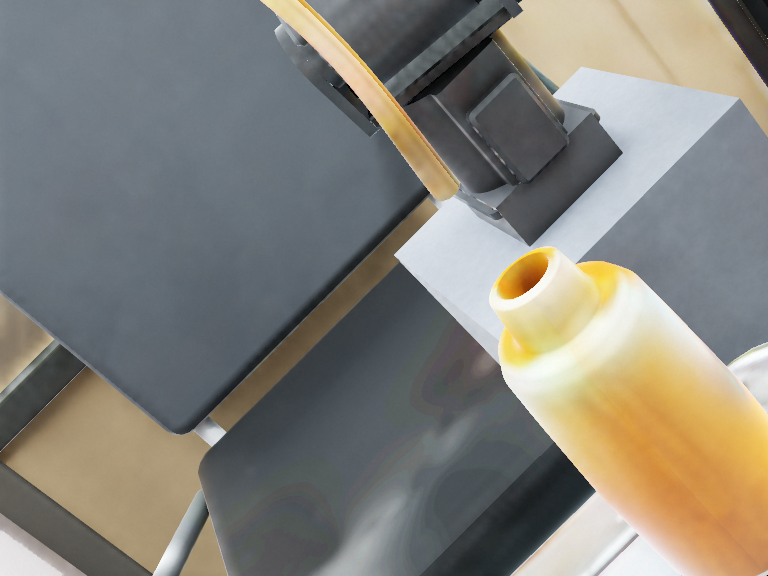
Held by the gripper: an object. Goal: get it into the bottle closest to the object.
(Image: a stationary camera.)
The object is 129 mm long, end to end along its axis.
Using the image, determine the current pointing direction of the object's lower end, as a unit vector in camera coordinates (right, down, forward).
[0.62, 0.57, 0.54]
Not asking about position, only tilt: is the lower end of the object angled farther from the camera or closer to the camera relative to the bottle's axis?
Farther
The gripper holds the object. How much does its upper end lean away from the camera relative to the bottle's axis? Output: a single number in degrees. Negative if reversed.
-9
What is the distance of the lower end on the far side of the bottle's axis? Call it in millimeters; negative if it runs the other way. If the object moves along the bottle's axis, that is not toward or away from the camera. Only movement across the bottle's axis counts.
2.6
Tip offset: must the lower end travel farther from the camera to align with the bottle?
No
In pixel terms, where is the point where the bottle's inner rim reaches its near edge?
(533, 288)
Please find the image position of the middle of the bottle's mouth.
(522, 276)
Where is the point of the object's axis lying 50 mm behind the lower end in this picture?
(303, 39)
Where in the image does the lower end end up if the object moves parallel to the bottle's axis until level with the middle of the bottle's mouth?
(520, 271)
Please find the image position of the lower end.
(449, 192)
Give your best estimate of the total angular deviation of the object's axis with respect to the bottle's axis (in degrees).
9°
